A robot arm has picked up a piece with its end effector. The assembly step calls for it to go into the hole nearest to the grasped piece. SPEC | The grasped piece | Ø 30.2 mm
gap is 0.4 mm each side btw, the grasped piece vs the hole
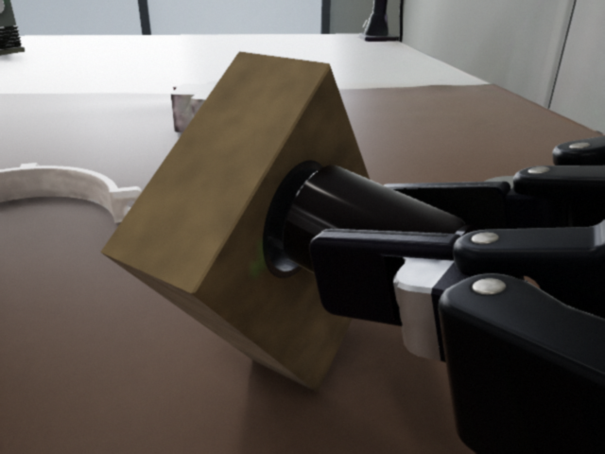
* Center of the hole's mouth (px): [299, 220]
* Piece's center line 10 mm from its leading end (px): [342, 227]
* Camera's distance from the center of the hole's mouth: 14.6 cm
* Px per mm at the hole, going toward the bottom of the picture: 3.5
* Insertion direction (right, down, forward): [-0.84, -0.27, 0.48]
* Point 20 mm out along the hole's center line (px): [361, 239]
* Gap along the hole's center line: 3.3 mm
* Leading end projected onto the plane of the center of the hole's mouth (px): [303, 210]
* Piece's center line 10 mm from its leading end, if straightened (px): [343, 222]
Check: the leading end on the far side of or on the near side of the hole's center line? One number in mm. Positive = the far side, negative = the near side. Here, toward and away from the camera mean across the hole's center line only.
0.8
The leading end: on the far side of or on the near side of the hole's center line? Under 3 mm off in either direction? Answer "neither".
neither
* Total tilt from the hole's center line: 8 deg
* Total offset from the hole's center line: 3.3 mm
